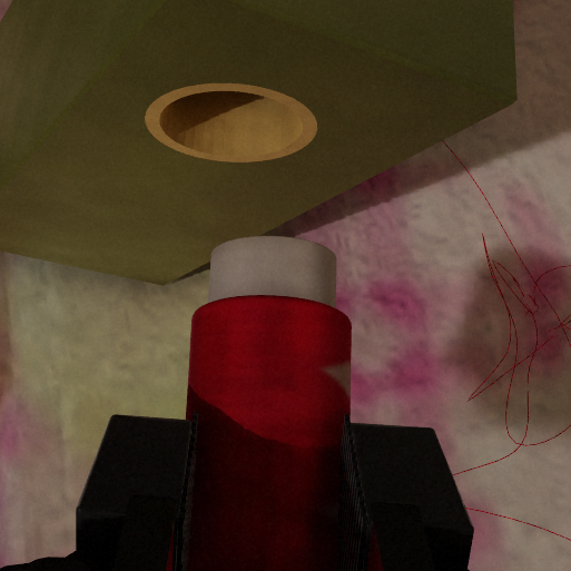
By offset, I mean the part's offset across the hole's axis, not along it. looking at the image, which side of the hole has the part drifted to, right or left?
right

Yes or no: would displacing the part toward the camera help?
No
